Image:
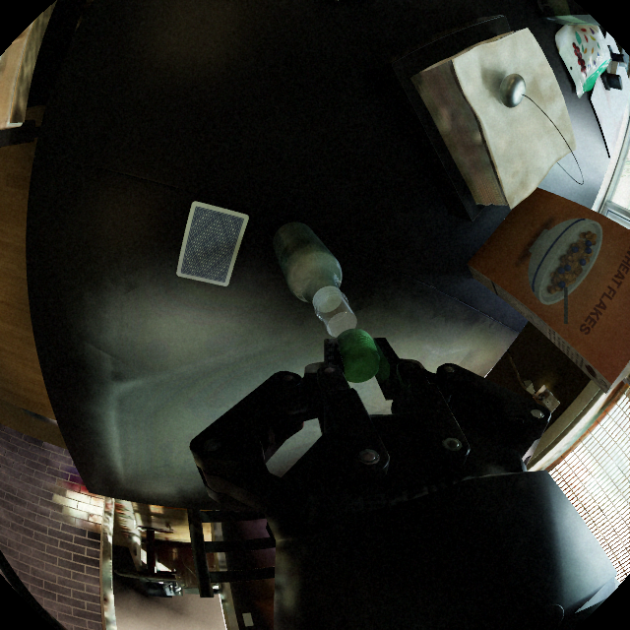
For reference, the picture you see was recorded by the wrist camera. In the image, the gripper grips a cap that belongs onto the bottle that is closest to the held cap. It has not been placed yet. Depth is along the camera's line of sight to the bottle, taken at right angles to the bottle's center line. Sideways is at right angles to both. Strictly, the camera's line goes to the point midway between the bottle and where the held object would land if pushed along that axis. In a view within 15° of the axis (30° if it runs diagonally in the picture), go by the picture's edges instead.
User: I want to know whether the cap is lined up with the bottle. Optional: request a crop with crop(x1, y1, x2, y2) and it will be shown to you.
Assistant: crop(310, 280, 410, 380)
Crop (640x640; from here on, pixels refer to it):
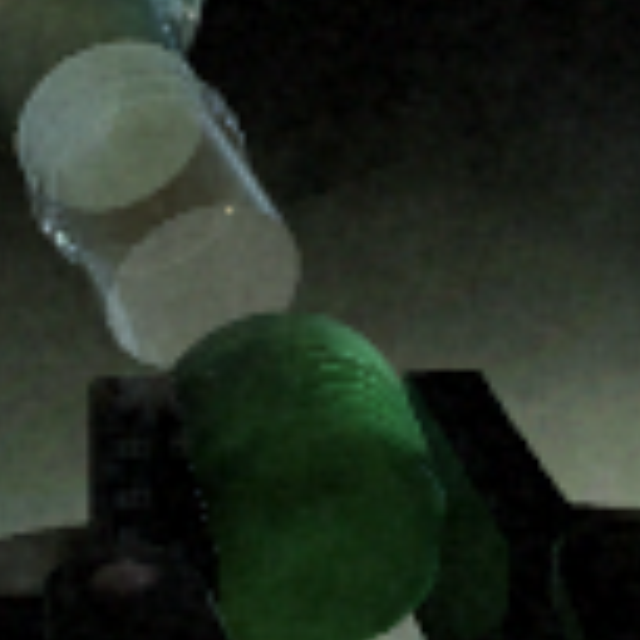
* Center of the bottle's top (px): (204, 289)
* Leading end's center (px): (275, 423)
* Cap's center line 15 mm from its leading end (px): (301, 505)
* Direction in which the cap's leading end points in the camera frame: [-0.04, -0.40, 0.92]
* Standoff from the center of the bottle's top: 15.0 mm
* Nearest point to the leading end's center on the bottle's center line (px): (256, 380)
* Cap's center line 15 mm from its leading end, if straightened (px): (332, 527)
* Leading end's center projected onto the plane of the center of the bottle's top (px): (223, 331)
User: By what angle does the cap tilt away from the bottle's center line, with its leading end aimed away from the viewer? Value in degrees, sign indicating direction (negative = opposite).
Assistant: 16
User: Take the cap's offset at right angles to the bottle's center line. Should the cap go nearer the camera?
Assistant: Yes
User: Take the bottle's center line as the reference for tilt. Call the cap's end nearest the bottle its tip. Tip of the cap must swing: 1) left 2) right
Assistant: 1
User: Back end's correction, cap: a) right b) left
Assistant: a
